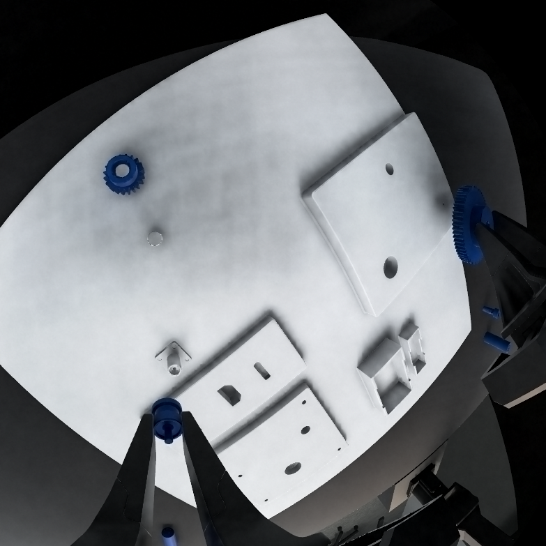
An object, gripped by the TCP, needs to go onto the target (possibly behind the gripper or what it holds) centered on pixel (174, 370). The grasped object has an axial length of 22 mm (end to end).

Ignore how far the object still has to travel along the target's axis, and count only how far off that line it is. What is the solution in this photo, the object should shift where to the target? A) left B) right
B
